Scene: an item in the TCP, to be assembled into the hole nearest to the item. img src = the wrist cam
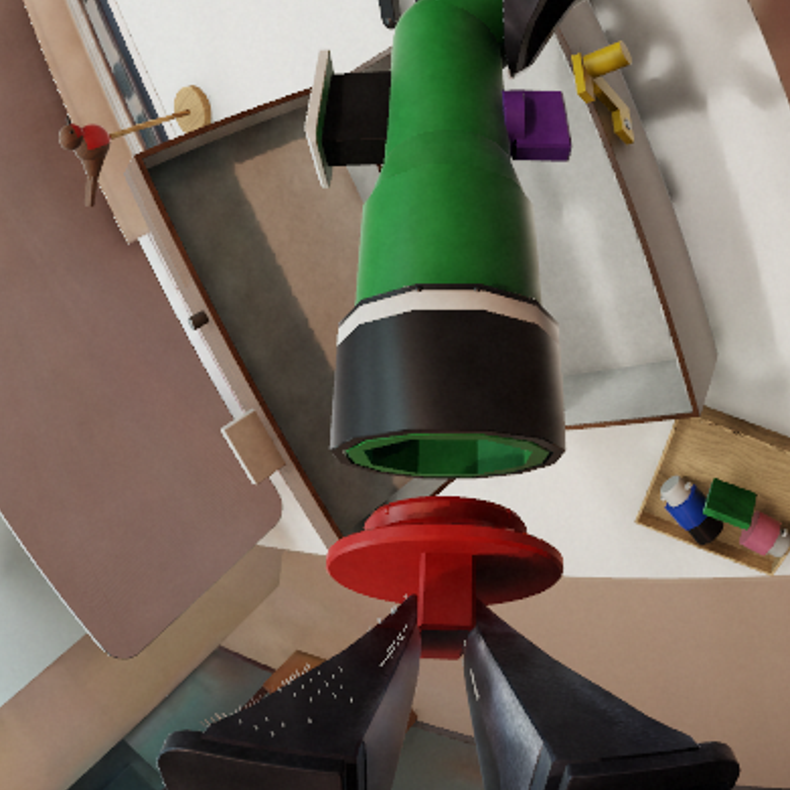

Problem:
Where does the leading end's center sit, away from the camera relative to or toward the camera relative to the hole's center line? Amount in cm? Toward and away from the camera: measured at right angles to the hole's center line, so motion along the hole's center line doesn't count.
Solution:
Unclear from this view: somewhere between 0.60 cm toward and 0.50 cm away. A closer look or another angle would help.
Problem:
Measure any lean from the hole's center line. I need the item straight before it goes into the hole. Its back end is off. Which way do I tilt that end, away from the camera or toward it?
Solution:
Away from the camera.
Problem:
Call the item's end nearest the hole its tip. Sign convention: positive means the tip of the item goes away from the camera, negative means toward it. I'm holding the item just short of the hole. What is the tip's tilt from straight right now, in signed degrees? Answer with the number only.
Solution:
16
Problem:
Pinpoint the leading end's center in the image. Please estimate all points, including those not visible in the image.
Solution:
(445, 527)
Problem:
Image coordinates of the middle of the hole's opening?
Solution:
(447, 459)
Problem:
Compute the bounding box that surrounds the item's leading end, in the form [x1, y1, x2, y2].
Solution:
[365, 494, 525, 553]
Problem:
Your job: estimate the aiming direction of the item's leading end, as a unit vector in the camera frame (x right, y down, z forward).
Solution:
[0.05, -0.77, 0.64]
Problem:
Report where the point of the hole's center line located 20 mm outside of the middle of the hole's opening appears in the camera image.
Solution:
(446, 534)
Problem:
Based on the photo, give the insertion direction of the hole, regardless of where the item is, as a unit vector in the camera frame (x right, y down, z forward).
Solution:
[0.03, -0.91, 0.40]
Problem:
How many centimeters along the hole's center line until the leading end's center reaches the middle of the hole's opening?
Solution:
1.83 cm
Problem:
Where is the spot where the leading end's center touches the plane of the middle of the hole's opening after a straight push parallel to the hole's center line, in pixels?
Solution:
(446, 457)
